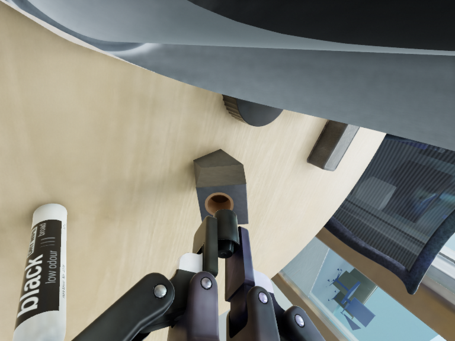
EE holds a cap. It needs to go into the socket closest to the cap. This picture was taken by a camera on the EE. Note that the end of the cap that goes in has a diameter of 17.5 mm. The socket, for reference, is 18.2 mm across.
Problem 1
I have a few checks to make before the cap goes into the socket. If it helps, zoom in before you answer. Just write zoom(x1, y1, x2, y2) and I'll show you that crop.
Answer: zoom(160, 130, 290, 260)
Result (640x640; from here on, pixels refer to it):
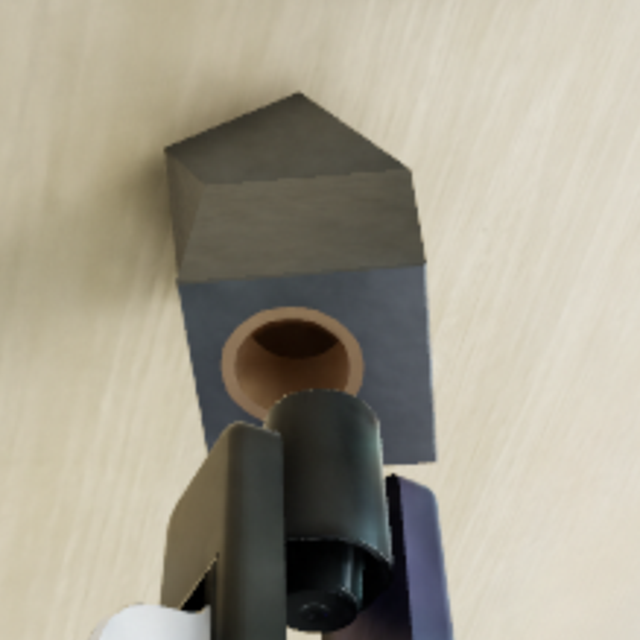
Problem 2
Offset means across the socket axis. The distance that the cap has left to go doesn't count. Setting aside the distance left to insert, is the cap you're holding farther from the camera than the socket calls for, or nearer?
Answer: Nearer
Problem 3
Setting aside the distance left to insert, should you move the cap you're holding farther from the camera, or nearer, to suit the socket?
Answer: Farther
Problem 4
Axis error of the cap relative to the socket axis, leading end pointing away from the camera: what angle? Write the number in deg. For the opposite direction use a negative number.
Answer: -13
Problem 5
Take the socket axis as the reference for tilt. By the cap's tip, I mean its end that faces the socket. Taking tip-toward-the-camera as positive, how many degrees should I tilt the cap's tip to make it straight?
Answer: -13 degrees
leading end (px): (321, 425)
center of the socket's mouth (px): (292, 368)
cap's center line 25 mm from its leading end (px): (315, 596)
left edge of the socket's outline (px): (234, 365)
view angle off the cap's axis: 51°
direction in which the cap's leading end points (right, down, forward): [0.02, -0.61, 0.79]
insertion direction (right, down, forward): [0.01, -0.42, 0.91]
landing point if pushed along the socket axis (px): (324, 341)
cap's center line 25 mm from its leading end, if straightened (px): (318, 563)
